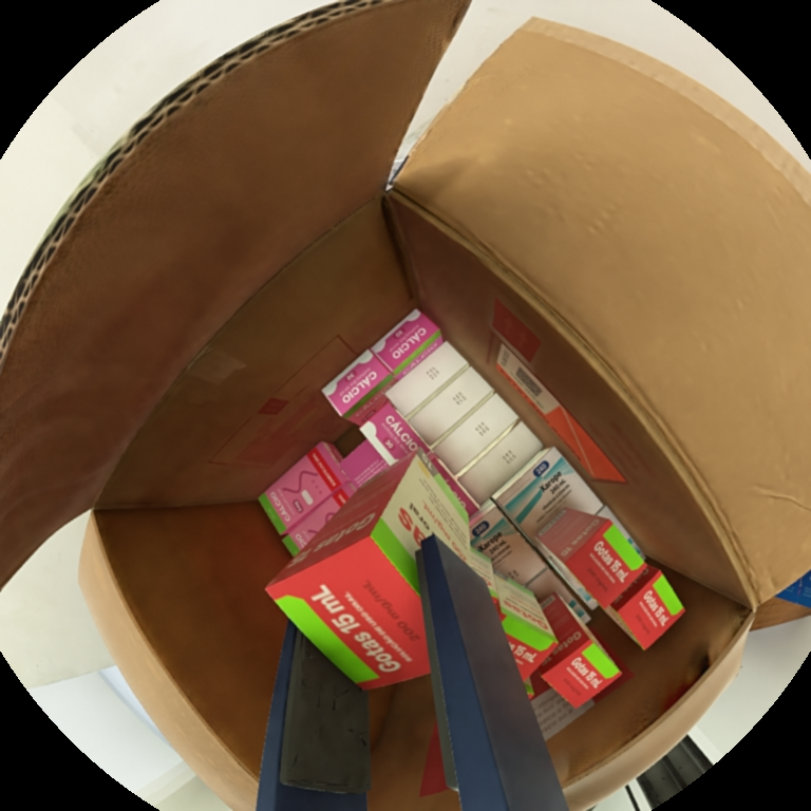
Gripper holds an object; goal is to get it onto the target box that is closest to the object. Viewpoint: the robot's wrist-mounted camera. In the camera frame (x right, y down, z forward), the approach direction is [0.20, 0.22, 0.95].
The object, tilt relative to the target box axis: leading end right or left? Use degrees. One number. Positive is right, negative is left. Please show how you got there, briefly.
Leading end at [415, 499]
50 mm back along its center line: [395, 552]
If it were straight, that would be at [387, 508]
The difference has a component of 6.6 px right
At about 3.08 px/mm, that's 6.6 / 3.08 = 2.1 mm
Its back end leans asin(2.1 / 50) = 2° that way, so its leading end points left
So: -2

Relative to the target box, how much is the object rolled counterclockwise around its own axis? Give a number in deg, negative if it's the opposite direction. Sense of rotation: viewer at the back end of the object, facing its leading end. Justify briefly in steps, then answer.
Across its leading end, its midline runs from [390, 465] to [438, 531]
Matched to the target box, that would run from [386, 468] to [442, 528]
So it's rolled about 7° clockwise
So: -7

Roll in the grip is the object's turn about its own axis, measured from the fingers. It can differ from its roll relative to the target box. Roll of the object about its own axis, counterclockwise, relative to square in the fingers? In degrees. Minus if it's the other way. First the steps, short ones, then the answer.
Across its leading end, its midline runs from [390, 465] to [438, 531]
Square in the fingers, that would run from [390, 465] to [438, 531]
So it's rolled about 0°
So: 0

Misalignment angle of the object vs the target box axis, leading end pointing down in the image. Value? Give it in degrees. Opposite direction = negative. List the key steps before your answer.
Leading end at [415, 499]
50 mm back along its center line: [395, 552]
If it were straight, that would be at [387, 508]
The difference has a component of 45.0 px down in the image
At about 3.06 px/mm, that's 45.0 / 3.06 = 14.7 mm
Its back end leans asin(14.7 / 50) = 17° that way, so its leading end points up in the image
So: -17

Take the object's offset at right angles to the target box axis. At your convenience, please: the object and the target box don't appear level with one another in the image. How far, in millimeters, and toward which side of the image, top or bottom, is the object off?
Toward the top, 5.5 mm

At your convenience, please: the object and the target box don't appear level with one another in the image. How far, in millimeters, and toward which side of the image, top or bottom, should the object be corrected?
Toward the bottom, 5.5 mm
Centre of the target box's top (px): [441, 497]
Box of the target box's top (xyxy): [406, 457, 478, 533]
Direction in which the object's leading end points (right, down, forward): [0.15, -0.07, 0.99]
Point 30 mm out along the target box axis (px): [437, 499]
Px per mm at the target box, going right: 1.2
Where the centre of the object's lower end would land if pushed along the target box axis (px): [440, 490]
